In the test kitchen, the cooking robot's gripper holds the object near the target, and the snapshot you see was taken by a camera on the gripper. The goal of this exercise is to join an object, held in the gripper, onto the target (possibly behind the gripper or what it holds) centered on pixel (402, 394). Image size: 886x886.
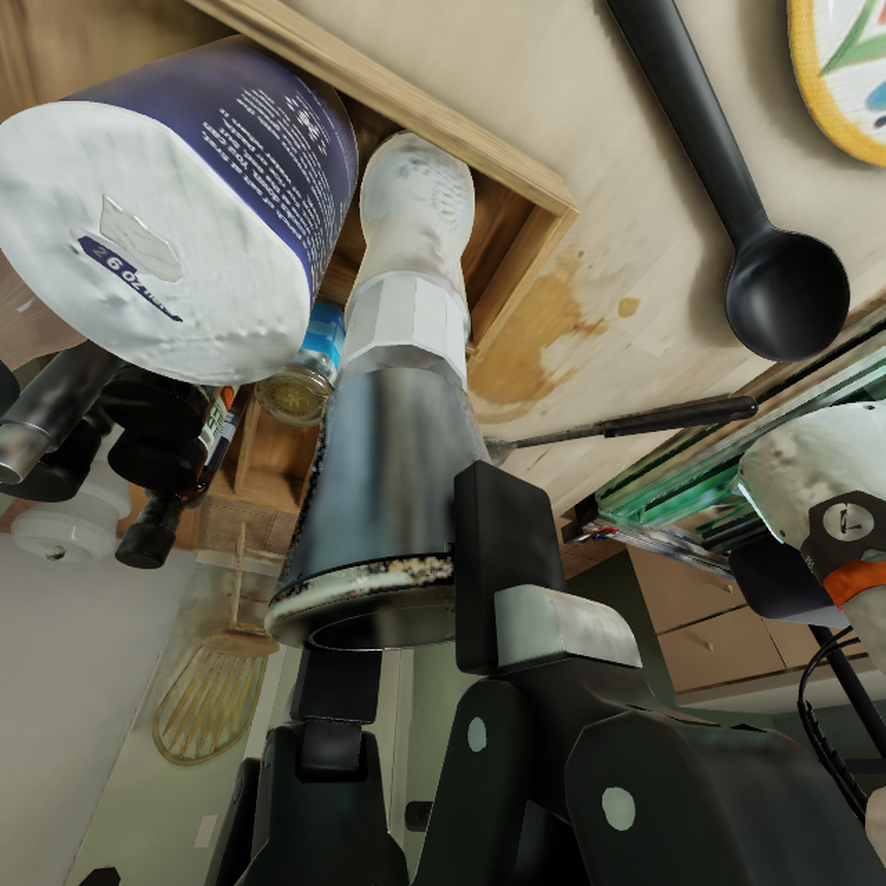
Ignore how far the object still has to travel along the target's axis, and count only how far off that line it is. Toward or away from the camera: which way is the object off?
Away from the camera
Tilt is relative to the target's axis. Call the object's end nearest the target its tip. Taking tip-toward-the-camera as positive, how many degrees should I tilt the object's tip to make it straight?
-4 degrees
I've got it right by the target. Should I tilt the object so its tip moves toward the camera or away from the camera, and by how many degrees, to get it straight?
Tip away from the camera, 4°
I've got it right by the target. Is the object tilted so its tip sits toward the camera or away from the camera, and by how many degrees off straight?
Tip toward the camera, 4°
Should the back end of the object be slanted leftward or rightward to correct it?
It should be slanted leftward.
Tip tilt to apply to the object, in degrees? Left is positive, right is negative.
-7°
